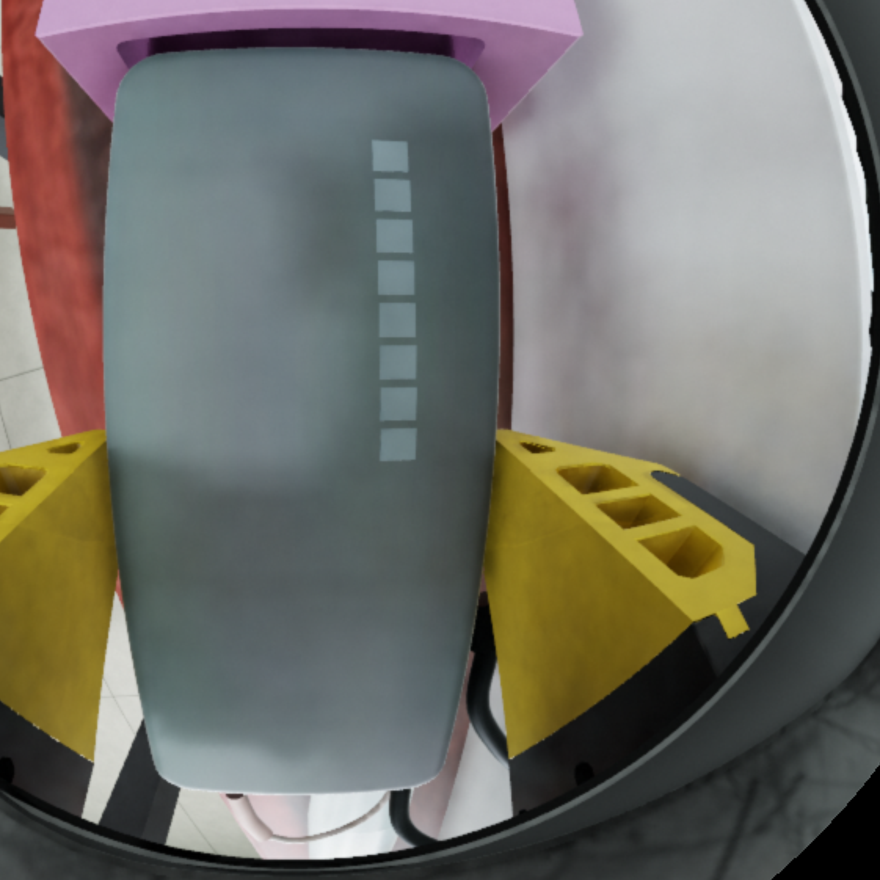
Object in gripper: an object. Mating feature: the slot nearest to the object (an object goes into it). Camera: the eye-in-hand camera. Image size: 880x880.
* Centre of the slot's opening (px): [301, 60]
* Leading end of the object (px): [302, 70]
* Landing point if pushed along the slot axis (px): [302, 64]
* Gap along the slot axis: 1.4 mm
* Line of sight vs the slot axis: 59 degrees

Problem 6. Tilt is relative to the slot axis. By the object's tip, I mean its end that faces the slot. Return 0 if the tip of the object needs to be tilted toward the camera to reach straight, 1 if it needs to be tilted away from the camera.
1

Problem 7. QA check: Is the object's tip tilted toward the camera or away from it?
The tip is tilted 2° toward the camera.
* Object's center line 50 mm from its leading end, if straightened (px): [304, 316]

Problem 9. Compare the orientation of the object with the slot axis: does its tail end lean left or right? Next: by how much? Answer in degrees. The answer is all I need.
Left, 1 degree

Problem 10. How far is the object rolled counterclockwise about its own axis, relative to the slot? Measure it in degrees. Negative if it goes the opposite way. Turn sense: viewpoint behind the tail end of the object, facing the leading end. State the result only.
-1

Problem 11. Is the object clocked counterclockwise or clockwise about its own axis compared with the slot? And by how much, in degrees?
Clockwise, 1 degree

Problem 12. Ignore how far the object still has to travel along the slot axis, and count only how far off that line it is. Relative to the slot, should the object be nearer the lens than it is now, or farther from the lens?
Nearer

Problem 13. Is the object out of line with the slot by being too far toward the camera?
No
